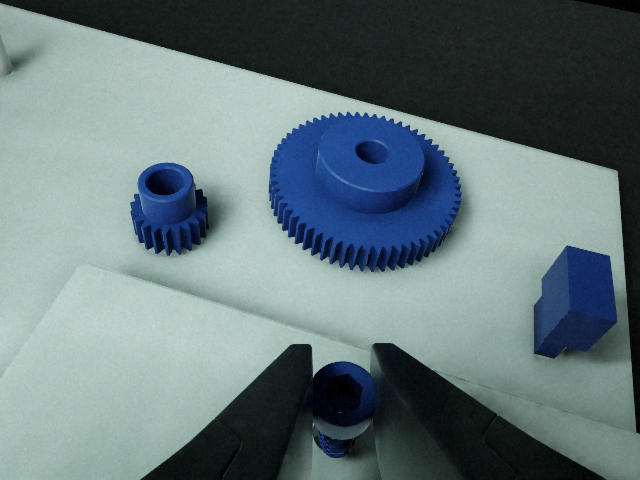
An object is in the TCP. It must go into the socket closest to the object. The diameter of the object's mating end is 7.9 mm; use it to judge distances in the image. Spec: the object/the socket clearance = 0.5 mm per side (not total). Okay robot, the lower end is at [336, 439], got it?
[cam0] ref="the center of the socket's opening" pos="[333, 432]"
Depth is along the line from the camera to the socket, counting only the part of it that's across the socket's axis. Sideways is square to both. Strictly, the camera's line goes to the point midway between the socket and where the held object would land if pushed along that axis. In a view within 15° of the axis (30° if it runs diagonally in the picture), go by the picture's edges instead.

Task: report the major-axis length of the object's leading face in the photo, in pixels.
37

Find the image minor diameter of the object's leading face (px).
36

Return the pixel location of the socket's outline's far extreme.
[340, 414]

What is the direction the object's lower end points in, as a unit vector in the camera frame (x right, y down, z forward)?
[-0.02, 0.59, 0.81]

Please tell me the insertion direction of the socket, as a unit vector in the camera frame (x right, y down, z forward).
[-0.11, 0.61, 0.78]

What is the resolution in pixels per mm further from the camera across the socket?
4.4

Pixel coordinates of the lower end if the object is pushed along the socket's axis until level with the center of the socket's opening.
[335, 443]

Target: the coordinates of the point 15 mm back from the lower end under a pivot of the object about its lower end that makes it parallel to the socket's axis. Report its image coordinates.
[346, 413]

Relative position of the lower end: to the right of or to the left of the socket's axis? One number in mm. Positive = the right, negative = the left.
1.2

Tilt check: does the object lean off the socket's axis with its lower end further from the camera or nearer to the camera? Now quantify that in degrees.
4° further

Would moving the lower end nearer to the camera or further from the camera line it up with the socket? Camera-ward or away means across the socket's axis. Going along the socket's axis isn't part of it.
Further

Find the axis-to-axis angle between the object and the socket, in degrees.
5
